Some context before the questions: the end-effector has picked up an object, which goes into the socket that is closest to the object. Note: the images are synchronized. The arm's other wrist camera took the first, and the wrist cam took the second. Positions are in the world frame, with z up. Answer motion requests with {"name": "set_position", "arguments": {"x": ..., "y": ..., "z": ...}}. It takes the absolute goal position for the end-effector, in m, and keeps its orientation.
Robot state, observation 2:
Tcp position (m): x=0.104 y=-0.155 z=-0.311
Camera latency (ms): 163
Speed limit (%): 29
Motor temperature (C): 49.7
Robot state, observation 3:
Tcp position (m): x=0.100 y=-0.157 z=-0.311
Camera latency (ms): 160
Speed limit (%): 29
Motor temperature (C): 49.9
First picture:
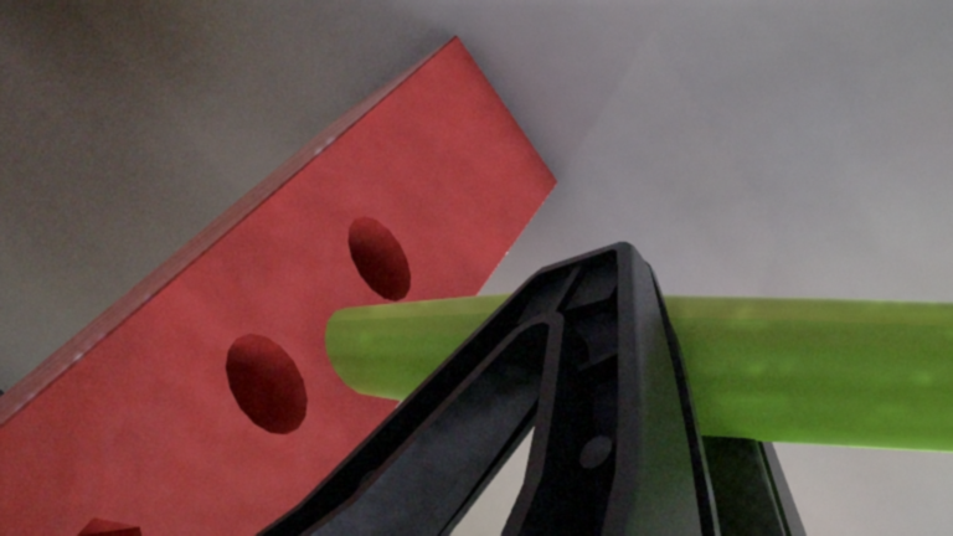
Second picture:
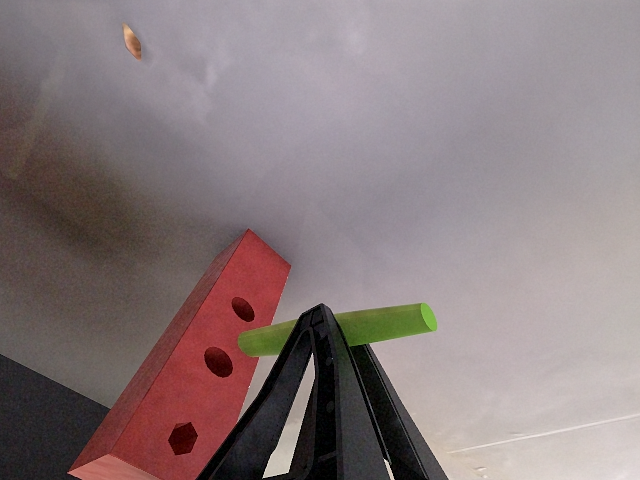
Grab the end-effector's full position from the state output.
x=0.100 y=-0.157 z=-0.311

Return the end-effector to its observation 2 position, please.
{"name": "set_position", "arguments": {"x": 0.104, "y": -0.155, "z": -0.311}}

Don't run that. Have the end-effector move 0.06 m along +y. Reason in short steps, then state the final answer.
Now at x=0.100 y=-0.157 z=-0.311
Move by x=0.000 y=0.060 z=0.000
x: 0.100 + 0.000 = 0.100
y: -0.157 + 0.060 = -0.097
z: -0.311 + 0.000 = -0.311
=> {"name": "set_position", "arguments": {"x": 0.100, "y": -0.097, "z": -0.311}}

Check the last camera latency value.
160 ms
